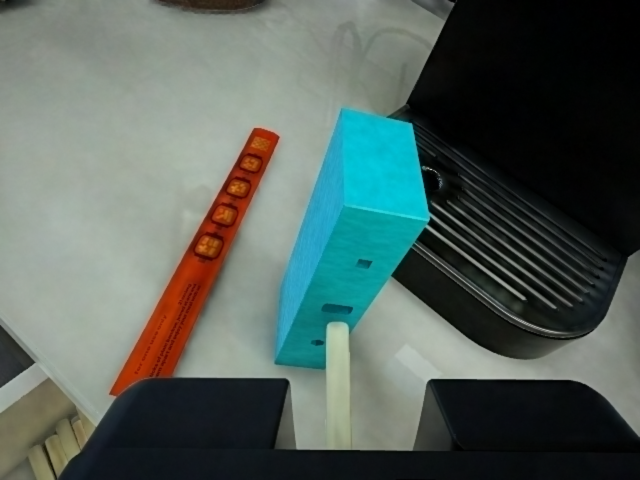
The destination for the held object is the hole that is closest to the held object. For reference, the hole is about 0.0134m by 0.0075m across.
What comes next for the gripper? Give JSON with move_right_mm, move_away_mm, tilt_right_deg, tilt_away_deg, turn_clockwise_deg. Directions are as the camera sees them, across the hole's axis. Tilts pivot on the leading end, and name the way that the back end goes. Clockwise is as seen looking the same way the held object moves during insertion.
{"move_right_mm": -0.1, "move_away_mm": 0.3, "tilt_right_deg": 0, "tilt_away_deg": -1, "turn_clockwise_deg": 14}

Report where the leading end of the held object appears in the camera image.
[337, 322]

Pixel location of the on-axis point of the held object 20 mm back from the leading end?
[338, 369]

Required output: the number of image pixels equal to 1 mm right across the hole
2.3

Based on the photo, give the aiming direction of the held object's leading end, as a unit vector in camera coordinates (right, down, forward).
[0.01, -0.80, 0.59]

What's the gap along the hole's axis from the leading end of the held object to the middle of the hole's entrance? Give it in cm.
0.67 cm

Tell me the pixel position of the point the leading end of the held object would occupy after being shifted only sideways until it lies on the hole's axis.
[337, 323]

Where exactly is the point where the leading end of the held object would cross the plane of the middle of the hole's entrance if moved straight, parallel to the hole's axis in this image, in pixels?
[337, 308]
